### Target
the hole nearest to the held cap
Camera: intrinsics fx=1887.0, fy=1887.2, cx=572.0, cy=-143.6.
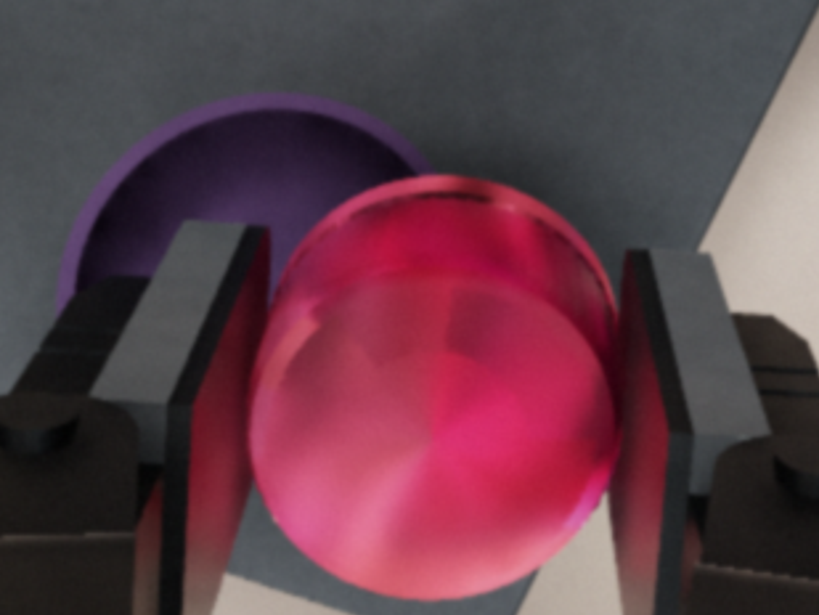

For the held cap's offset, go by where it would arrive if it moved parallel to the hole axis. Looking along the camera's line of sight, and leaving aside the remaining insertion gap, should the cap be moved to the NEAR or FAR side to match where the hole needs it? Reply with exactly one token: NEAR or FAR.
NEAR

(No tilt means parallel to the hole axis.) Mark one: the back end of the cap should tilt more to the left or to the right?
right

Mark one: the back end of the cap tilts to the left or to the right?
left

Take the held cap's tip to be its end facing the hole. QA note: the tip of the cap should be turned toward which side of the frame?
Left

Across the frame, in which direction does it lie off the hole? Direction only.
right

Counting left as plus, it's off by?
-13.5 mm

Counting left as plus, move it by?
13.5 mm
